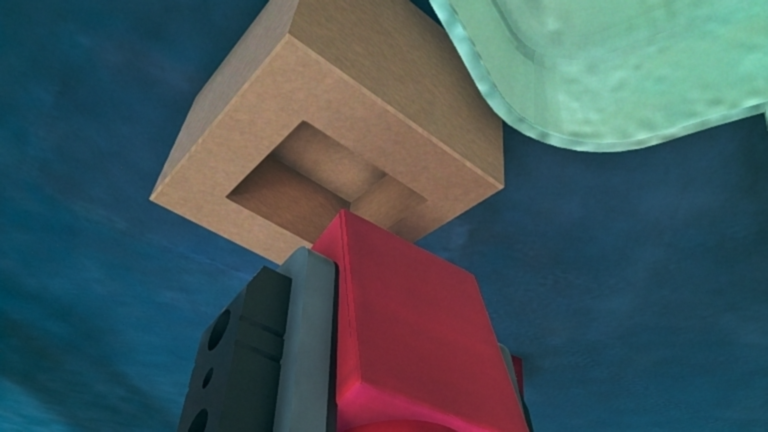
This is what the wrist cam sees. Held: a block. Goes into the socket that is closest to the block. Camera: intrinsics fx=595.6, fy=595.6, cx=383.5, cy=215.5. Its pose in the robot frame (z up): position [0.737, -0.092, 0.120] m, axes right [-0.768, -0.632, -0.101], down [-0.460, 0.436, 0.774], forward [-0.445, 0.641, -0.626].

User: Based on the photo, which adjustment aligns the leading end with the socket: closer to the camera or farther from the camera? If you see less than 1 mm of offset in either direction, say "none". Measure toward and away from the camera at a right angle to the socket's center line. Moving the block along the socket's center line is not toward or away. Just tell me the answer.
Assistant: none

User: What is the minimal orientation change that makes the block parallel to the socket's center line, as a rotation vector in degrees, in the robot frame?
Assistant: [-19, 0, 0]

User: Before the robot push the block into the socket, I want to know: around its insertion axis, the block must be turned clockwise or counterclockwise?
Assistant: Clockwise

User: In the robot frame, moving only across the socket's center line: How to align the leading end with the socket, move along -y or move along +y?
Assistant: +y

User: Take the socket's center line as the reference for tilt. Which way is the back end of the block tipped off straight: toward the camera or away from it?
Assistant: The back end is tipped toward the camera.

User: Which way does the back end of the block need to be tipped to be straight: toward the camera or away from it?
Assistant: The back end needs to be tipped away from the camera.

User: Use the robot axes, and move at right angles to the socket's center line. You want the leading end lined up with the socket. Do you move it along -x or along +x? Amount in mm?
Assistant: 10.3 mm +x

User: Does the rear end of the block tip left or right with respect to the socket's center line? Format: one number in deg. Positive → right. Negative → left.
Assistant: +10

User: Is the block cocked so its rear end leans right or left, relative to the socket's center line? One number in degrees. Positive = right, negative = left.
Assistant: +10
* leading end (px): [364, 297]
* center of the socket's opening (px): [324, 198]
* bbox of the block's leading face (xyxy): [252, 206, 476, 369]
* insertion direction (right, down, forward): [0.10, -0.77, 0.63]
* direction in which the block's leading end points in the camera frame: [-0.11, -0.59, 0.80]
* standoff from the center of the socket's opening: 22.6 mm
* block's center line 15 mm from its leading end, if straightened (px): [354, 368]
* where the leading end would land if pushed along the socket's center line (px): [376, 209]
